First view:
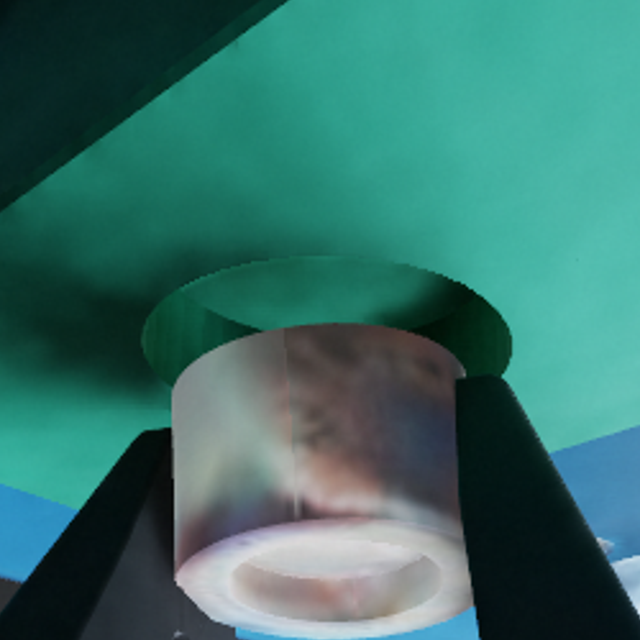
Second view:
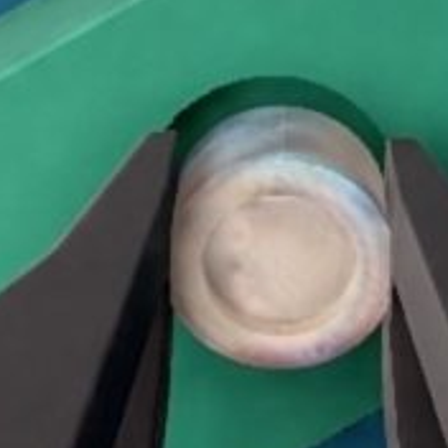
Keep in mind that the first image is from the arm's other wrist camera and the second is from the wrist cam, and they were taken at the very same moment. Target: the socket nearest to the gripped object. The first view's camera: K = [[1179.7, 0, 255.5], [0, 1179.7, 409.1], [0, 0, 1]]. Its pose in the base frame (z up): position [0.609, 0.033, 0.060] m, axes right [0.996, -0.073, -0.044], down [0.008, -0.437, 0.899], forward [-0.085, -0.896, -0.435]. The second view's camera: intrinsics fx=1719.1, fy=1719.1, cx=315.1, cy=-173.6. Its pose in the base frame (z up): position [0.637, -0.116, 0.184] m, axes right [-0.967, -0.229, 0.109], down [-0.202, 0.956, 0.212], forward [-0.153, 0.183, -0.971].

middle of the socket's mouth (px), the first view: (324, 356)
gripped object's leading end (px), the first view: (318, 397)
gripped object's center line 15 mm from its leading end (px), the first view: (331, 590)
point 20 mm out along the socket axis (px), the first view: (319, 615)
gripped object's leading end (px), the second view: (280, 206)
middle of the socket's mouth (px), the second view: (272, 200)
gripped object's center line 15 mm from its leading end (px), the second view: (281, 274)
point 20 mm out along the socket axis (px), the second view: (290, 291)
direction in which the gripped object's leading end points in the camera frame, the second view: [-0.03, -0.21, 0.98]
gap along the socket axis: 3.1 mm
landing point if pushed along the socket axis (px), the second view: (278, 193)
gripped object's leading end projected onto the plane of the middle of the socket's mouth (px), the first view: (319, 361)
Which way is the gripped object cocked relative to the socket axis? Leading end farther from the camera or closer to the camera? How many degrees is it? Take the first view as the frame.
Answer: farther, 1°
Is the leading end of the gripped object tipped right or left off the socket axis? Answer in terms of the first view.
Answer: left
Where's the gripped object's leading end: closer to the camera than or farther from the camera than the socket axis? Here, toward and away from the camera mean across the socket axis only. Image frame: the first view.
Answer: farther
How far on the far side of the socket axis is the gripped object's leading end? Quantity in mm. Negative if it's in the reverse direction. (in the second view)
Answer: -0.6
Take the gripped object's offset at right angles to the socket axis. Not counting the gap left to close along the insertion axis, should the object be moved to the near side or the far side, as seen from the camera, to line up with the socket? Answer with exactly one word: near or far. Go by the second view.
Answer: far
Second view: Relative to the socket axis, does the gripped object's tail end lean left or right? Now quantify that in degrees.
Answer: left, 5°
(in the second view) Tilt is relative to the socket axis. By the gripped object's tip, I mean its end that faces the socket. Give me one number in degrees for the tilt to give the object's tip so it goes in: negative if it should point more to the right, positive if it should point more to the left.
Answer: +5°
